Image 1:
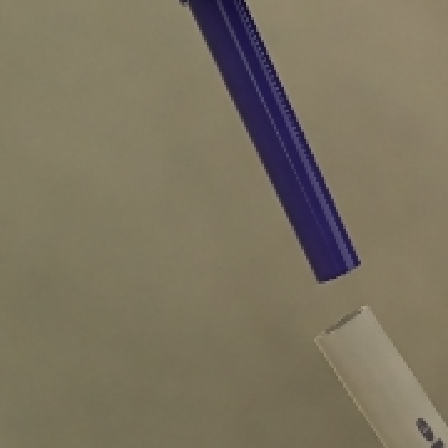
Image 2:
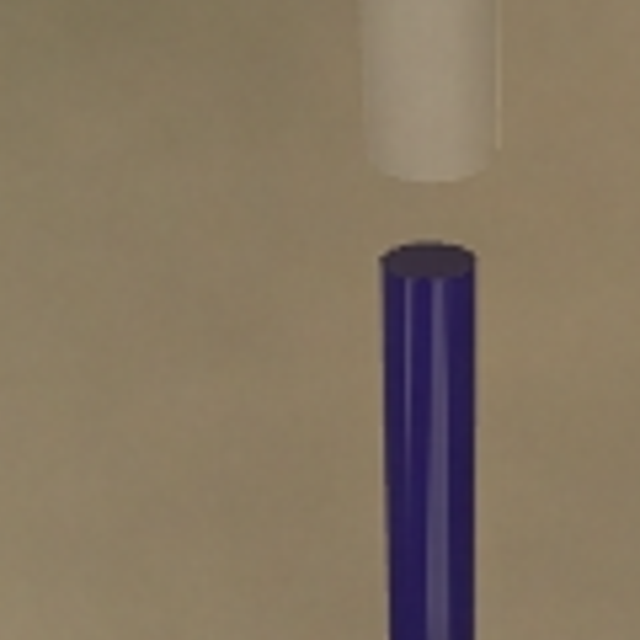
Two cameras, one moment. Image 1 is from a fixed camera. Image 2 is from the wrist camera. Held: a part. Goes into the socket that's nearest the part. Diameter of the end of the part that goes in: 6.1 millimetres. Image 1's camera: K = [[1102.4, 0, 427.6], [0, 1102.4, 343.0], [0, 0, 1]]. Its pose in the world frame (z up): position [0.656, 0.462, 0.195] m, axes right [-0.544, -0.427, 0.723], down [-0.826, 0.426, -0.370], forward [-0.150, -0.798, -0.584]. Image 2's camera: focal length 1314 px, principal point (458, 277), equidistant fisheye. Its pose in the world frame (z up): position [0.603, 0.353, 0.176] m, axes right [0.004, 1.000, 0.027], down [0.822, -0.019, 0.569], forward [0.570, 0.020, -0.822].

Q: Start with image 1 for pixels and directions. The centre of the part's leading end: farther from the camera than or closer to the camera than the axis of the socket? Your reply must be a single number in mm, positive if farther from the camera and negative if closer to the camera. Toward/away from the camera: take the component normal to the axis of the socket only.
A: -2
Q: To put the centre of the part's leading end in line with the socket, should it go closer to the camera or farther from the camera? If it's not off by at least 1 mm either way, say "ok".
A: Farther
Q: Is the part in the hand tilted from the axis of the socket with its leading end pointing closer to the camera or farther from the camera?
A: Farther
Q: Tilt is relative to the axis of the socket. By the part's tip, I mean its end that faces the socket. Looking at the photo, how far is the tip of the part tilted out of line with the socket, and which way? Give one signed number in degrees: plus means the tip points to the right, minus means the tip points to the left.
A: -9°
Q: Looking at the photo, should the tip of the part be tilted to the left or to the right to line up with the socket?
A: To the right.
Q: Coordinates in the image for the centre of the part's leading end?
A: (339, 272)
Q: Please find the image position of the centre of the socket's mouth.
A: (340, 322)
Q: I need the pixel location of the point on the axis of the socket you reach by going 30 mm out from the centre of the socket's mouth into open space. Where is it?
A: (208, 122)
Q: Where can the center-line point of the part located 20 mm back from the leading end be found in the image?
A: (271, 124)
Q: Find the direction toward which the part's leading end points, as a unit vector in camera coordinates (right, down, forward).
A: [0.39, 0.89, 0.25]
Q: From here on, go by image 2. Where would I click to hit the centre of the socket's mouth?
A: (432, 149)
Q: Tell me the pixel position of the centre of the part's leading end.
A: (428, 260)
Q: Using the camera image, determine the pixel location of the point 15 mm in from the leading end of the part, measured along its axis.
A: (430, 467)
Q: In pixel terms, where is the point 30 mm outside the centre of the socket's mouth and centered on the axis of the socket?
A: (438, 501)
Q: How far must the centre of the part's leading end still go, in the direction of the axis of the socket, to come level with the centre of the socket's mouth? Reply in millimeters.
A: 6 mm
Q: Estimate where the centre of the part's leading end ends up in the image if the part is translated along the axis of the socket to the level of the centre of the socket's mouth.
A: (427, 180)
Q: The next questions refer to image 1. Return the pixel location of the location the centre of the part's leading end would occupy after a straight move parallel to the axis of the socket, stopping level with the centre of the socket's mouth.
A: (363, 310)
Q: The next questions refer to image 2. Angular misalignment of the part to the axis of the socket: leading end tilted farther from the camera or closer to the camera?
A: Farther
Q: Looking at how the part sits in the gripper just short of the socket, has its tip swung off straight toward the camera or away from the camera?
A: Its tip has swung 11° away from the camera.
